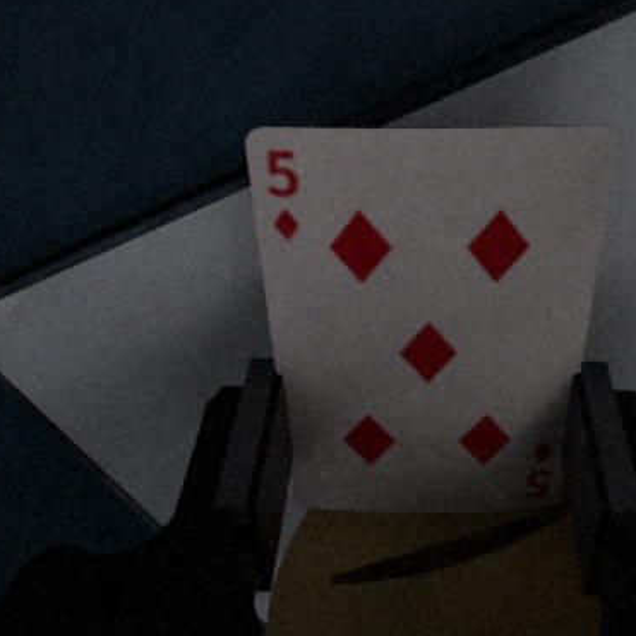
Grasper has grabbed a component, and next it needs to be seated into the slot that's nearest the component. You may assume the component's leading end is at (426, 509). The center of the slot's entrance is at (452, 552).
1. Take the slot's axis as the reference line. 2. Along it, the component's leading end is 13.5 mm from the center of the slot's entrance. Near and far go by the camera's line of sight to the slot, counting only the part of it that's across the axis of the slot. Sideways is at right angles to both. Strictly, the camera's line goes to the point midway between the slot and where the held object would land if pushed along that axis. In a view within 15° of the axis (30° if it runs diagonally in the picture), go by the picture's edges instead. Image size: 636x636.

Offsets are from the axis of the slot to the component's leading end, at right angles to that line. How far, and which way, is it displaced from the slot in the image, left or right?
1.3 mm right
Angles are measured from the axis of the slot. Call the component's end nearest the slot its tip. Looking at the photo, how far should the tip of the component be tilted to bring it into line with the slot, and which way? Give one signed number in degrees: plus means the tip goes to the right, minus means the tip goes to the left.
23°
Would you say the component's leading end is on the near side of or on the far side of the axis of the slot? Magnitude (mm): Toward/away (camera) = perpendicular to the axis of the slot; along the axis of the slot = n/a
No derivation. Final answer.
Far side, 1.2 mm
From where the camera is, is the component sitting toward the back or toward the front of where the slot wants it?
back
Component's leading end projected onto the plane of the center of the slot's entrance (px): (454, 545)
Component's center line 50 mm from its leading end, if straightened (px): (300, 344)
